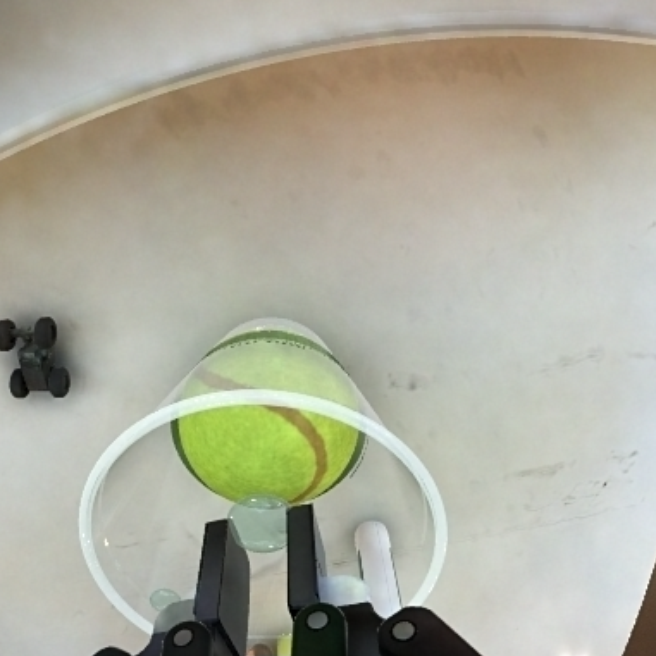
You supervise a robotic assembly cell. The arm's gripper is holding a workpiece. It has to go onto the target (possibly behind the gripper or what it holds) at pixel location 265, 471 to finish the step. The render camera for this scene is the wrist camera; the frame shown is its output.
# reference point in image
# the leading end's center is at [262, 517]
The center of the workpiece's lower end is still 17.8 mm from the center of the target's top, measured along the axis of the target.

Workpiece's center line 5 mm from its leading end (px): [262, 529]
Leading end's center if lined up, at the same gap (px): [263, 506]
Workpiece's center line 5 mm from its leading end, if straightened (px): [262, 528]
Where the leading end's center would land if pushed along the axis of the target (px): [264, 481]
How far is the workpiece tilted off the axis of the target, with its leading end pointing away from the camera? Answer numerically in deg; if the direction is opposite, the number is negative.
-1.4
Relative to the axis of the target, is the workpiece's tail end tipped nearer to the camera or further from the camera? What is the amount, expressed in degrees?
1.4 degrees further
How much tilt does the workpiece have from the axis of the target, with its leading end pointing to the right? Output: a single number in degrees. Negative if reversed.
-0.7
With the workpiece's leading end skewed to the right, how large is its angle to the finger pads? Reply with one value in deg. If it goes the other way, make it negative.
-0.3
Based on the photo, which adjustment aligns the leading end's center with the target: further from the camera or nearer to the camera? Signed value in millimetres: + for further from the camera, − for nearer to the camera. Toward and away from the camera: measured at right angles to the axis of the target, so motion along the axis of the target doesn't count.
-4
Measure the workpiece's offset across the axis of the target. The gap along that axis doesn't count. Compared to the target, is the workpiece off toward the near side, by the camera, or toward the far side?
Toward the far side, 4 mm.
